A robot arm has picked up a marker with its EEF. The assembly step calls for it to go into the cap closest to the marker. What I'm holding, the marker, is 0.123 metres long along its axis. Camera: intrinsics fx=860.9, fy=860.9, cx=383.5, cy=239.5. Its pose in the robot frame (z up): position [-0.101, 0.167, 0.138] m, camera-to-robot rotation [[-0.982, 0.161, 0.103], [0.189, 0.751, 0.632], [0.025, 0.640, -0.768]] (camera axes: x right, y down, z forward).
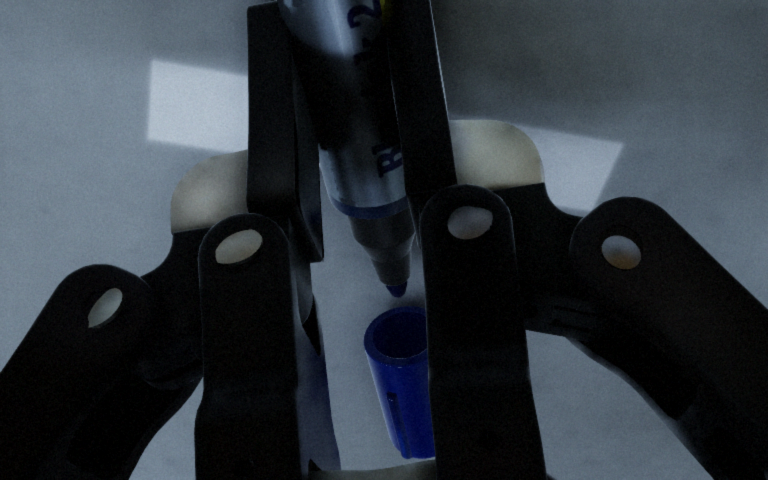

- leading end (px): x=399, y=295
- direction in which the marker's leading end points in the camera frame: [0.15, 0.70, 0.70]

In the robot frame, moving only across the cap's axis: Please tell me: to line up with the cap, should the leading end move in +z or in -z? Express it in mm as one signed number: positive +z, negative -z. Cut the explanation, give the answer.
2

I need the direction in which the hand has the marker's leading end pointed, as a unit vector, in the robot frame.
[0.04, 1.00, -0.08]
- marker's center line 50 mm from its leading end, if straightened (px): x=355, y=89
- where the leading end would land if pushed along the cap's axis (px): x=405, y=326

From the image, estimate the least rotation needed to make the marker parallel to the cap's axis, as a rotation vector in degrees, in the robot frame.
[5, 0, 1]

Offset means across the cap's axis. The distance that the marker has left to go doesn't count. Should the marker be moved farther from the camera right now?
No
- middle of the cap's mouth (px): x=403, y=334
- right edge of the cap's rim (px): x=434, y=327

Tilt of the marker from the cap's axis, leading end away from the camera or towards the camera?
away

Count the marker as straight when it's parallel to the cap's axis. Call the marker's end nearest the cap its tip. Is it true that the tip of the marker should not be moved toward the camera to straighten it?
No
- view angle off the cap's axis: 44°

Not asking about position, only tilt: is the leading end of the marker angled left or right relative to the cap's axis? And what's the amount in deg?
0°
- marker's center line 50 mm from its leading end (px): x=359, y=102
